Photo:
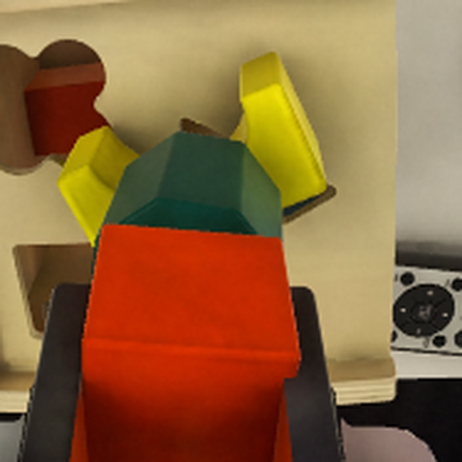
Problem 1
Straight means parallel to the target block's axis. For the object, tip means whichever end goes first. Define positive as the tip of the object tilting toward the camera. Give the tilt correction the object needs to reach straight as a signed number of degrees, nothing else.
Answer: -4
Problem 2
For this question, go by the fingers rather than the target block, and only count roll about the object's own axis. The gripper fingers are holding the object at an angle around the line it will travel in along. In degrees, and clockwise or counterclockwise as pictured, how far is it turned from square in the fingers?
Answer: 4 degrees, clockwise
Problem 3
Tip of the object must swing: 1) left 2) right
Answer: 2
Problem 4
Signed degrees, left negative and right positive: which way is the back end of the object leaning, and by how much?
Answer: +4°
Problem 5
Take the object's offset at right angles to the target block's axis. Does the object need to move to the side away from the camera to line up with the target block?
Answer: Yes
